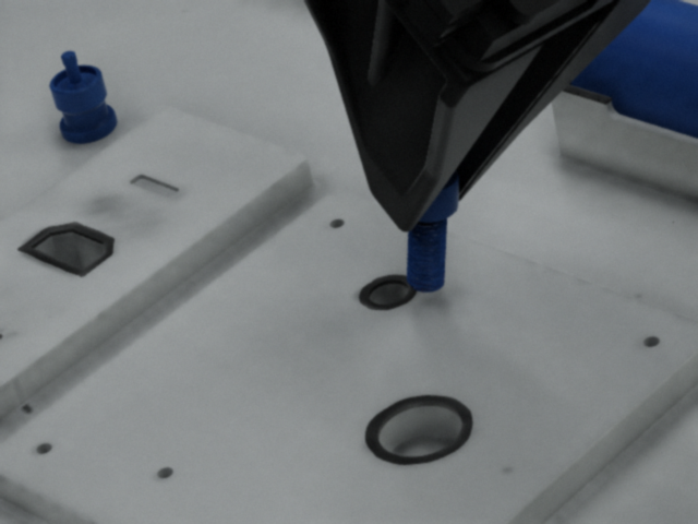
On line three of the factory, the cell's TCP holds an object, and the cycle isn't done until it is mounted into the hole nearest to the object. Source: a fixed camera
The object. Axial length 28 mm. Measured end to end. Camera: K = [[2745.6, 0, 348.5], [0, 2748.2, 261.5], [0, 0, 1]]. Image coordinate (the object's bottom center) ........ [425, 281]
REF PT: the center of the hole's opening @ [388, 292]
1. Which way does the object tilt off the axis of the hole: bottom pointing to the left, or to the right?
left
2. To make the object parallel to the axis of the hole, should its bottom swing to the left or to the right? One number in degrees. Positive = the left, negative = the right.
-9.2
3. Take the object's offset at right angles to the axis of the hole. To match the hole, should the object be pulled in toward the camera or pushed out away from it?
Pushed out
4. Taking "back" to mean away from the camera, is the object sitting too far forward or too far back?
too far forward
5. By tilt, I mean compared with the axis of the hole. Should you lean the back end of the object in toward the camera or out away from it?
away
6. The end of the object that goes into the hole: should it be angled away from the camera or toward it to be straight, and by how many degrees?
Toward the camera, 4.4°
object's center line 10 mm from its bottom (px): [425, 244]
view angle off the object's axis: 51.4 deg
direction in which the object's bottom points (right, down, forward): [0.03, 0.79, 0.62]
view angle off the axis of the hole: 55.1 deg
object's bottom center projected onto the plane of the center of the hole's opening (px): [429, 298]
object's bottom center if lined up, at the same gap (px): [384, 274]
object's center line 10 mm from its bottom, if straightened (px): [417, 243]
